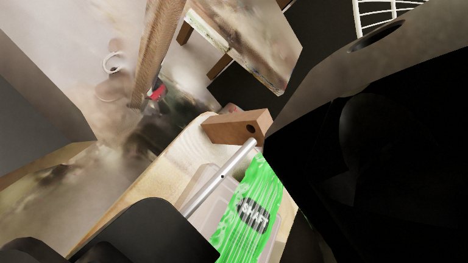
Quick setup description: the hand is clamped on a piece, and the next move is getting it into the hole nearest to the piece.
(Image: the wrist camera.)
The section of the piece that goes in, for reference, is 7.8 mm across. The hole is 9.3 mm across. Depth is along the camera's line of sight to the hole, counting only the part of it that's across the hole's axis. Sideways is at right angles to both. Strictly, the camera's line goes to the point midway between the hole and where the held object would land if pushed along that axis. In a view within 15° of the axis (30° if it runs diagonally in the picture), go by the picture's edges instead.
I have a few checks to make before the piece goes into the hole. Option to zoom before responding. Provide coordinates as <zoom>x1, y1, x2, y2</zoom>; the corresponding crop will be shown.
<zoom>210, 70, 310, 170</zoom>
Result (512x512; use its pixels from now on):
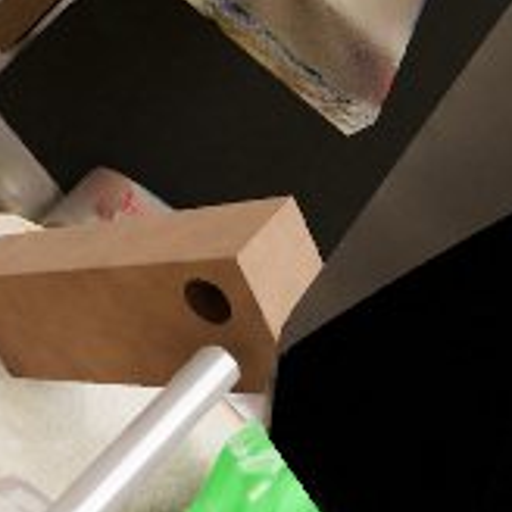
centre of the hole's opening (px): (207, 302)
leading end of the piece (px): (223, 359)
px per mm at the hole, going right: 6.2
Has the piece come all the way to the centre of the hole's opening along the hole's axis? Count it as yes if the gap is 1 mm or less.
no
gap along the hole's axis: 4 mm
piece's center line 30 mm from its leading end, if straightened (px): (113, 490)
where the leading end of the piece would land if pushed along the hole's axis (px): (238, 343)
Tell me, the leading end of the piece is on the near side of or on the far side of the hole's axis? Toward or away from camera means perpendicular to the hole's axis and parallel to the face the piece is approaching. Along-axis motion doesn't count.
far side
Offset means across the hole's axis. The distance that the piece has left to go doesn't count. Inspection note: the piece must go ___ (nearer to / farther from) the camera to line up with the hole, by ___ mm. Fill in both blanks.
Nearer to, 3 mm
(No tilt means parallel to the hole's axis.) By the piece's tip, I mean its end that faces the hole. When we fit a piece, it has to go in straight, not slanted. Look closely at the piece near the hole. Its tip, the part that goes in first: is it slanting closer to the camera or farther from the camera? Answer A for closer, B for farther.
A
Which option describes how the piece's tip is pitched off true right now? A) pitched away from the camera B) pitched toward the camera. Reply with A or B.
B
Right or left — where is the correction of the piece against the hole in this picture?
Left
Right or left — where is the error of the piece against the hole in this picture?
Right
